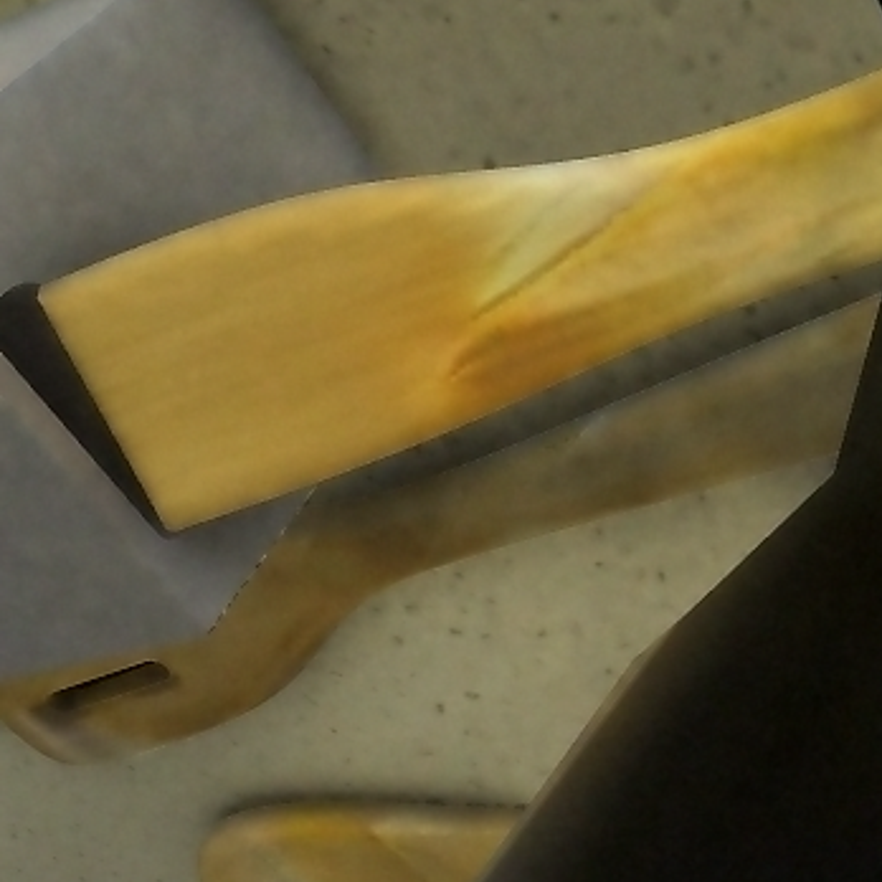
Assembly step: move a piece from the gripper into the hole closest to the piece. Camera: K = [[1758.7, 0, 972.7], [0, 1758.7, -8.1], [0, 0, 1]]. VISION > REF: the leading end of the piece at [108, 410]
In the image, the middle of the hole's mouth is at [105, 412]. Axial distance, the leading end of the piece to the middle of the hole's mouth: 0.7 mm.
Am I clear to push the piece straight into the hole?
No. Swing the piece's rear end 4 degrees toward the bottom of the picture and 7 degrees nearer to the camera, pivoting on its leading end. Twist it 13 degrees anticlockwise, as seen from its rear end. Then slide it straight in.

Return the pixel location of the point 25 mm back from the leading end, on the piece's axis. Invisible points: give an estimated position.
[254, 353]

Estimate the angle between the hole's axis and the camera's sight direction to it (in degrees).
38

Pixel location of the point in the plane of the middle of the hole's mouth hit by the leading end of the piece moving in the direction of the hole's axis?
[104, 411]
